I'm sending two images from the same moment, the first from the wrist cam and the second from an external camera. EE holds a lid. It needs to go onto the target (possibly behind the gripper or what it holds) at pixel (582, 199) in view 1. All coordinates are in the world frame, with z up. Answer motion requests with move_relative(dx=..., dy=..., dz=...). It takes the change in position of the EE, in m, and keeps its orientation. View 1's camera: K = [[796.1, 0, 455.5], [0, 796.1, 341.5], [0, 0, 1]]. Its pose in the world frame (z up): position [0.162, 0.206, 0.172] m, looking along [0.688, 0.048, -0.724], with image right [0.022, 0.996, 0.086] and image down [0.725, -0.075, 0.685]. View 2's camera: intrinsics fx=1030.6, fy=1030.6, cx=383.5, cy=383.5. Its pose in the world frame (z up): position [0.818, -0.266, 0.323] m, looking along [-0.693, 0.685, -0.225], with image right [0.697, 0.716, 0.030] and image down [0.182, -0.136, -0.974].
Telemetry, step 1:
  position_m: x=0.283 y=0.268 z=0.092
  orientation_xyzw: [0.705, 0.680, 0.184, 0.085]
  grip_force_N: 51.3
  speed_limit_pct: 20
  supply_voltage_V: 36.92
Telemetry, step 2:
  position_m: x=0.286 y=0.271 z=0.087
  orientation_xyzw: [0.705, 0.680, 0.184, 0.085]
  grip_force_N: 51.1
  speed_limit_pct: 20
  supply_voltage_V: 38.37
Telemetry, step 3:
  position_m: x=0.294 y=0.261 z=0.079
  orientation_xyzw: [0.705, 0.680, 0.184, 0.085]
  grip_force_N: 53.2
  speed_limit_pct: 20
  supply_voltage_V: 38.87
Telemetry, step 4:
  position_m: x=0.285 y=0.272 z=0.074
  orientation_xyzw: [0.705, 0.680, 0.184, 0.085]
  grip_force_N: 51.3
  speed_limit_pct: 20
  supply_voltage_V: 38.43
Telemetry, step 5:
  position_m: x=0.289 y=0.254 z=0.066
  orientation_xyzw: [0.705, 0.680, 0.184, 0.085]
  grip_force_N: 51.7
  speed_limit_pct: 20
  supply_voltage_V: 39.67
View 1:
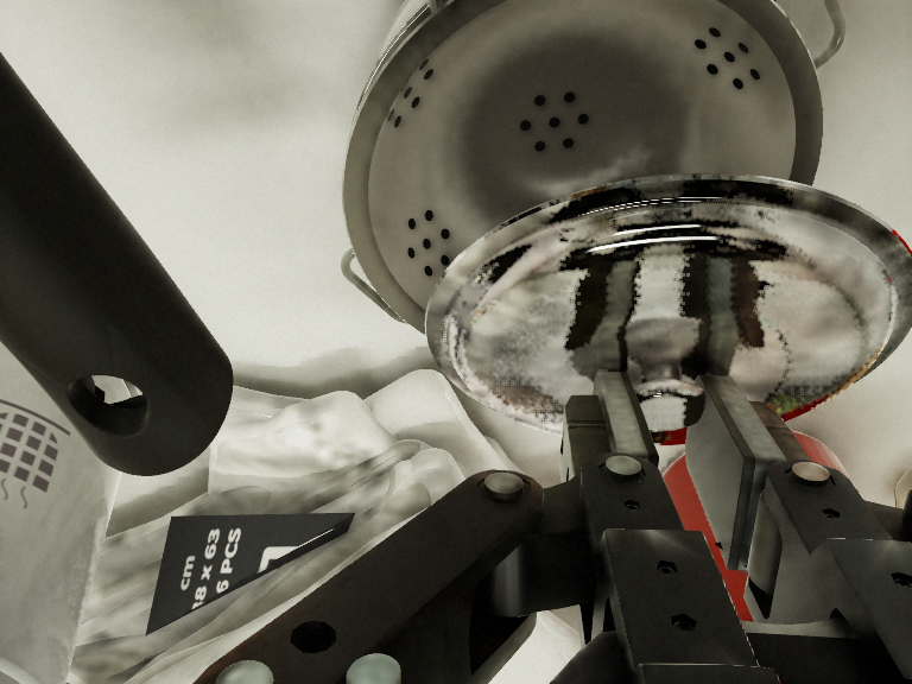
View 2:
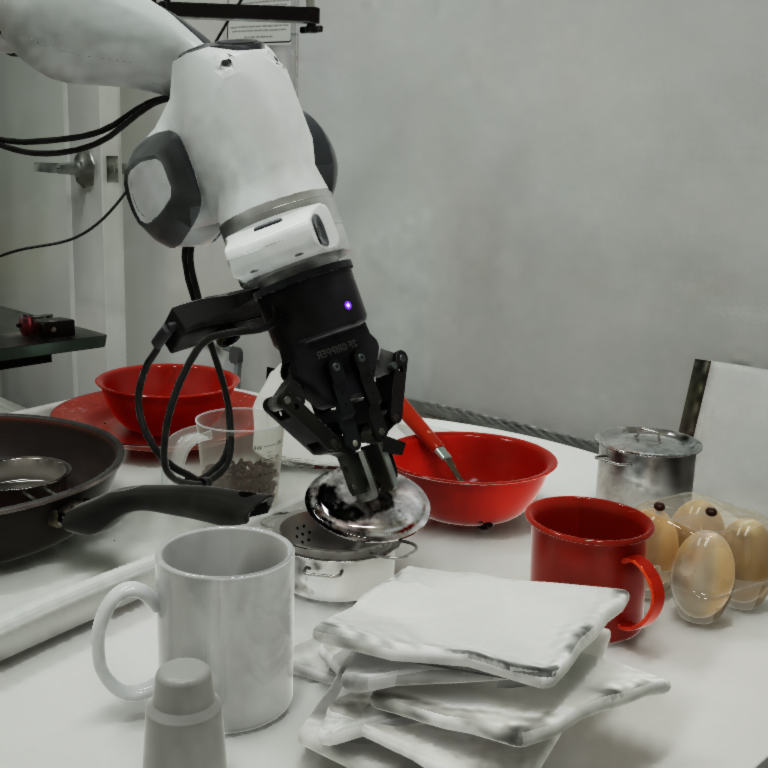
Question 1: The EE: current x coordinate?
0.289 m

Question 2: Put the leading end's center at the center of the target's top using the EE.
move_relative(dx=-0.020, dy=-0.013, dz=-0.022)

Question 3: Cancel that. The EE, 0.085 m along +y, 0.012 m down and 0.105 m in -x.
move_relative(dx=-0.105, dy=0.085, dz=-0.012)
